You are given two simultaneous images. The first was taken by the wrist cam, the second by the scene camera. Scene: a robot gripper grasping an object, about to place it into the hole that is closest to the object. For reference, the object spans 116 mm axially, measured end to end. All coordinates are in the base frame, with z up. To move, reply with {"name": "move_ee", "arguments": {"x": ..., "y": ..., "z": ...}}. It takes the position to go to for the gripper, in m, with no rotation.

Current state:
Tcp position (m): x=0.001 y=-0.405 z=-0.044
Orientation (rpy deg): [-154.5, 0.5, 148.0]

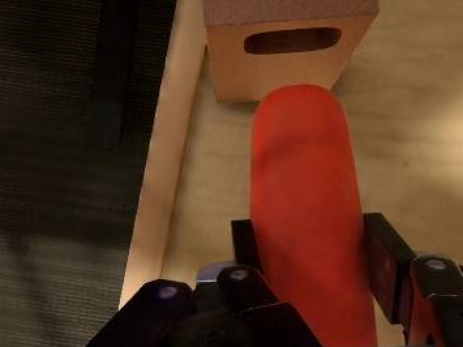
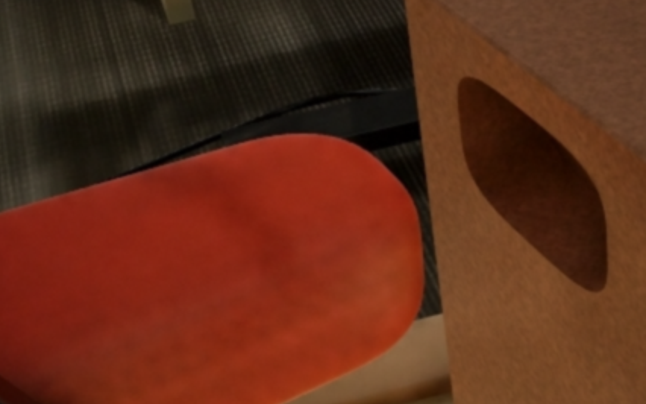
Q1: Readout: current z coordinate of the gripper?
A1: -0.044
